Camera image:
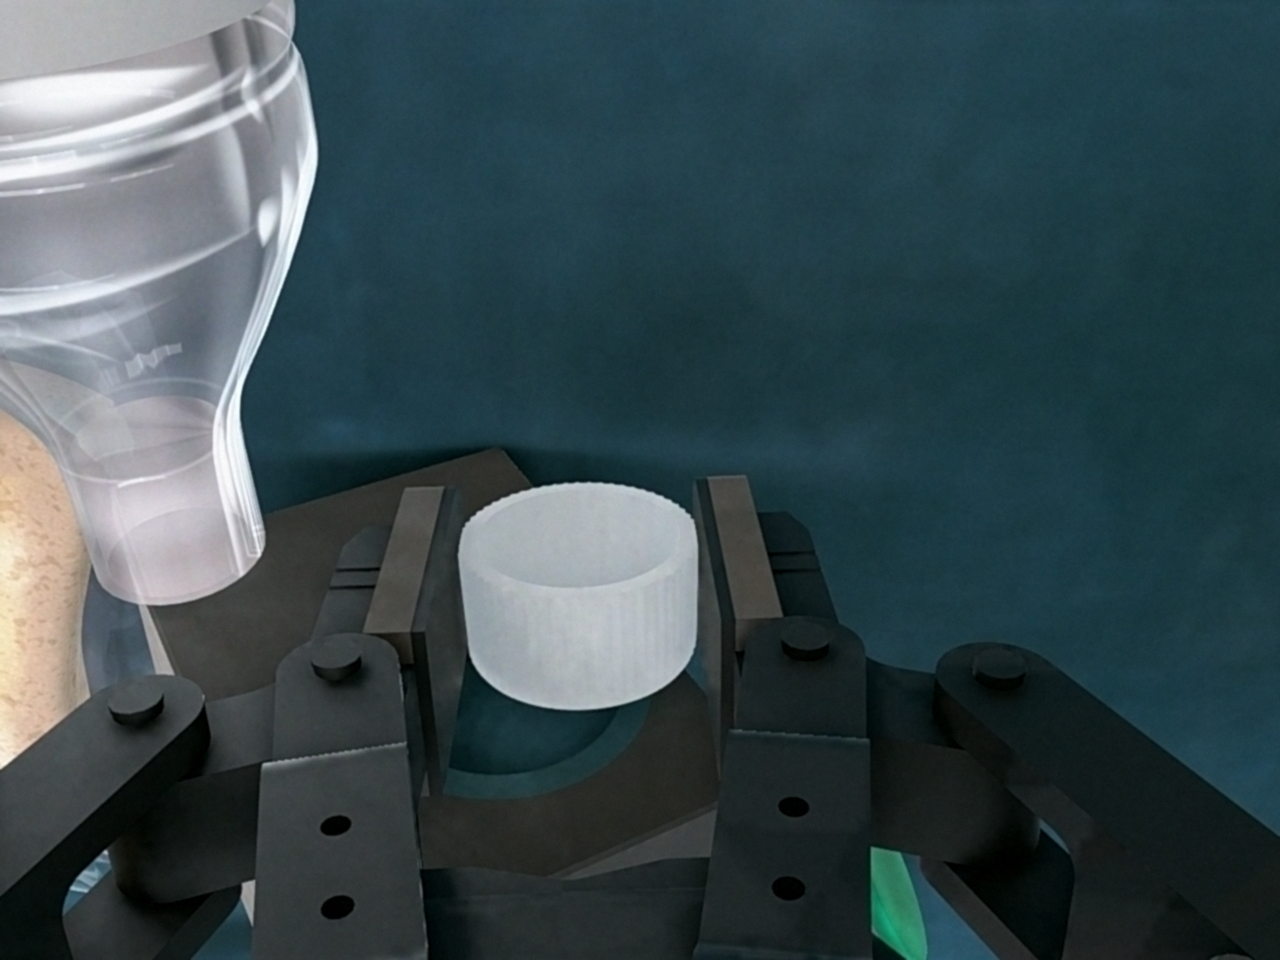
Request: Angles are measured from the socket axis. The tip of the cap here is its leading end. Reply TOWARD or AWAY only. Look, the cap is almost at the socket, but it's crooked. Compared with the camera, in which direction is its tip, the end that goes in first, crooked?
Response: TOWARD
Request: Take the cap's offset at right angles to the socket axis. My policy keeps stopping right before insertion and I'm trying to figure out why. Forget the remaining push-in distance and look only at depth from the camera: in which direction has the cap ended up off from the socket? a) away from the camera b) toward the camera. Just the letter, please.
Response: b
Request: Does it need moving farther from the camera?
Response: Yes.
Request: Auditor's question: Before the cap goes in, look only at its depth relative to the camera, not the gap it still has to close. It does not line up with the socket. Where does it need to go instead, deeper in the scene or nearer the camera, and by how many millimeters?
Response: Deeper in the scene, 3.2 mm
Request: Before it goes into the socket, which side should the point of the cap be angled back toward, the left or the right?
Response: It should be angled back toward the left.
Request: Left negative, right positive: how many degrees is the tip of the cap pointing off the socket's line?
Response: 2°
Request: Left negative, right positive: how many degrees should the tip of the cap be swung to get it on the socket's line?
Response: -2°
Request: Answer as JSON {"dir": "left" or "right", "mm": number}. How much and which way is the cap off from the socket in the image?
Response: {"dir": "right", "mm": 11.1}
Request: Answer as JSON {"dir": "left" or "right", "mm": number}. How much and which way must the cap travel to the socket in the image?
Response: {"dir": "left", "mm": 11.1}
